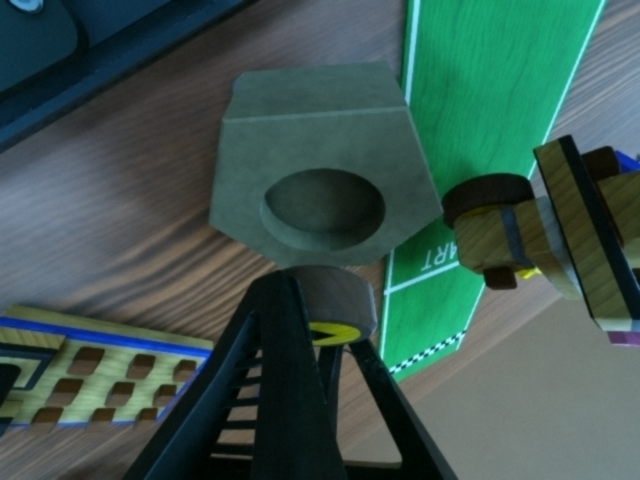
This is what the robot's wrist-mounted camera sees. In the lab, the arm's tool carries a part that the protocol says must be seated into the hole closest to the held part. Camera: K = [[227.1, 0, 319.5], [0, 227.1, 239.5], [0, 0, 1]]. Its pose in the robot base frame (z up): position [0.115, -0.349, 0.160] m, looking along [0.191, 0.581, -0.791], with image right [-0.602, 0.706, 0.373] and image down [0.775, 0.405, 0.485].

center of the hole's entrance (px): (322, 219)
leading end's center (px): (314, 289)
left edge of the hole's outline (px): (261, 219)
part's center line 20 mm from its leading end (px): (313, 335)
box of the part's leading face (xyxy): [259, 262, 369, 307]
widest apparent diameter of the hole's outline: 125 px
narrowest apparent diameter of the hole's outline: 83 px
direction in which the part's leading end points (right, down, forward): [-0.01, -0.82, 0.58]
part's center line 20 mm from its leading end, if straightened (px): (313, 335)
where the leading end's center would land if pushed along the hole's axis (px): (314, 249)

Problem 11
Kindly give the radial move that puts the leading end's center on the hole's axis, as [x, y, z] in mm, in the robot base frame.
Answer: [-16.8, -14.3, 10.3]

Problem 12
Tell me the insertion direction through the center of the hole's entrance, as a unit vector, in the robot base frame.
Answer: [-0.52, 0.00, -0.85]

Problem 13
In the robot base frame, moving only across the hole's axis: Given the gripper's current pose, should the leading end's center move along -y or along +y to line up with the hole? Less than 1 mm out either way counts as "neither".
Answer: -y

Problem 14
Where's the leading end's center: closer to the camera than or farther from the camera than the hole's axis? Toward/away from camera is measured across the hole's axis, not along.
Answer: farther

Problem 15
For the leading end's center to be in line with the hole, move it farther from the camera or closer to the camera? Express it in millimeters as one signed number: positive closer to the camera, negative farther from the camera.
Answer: 24.1
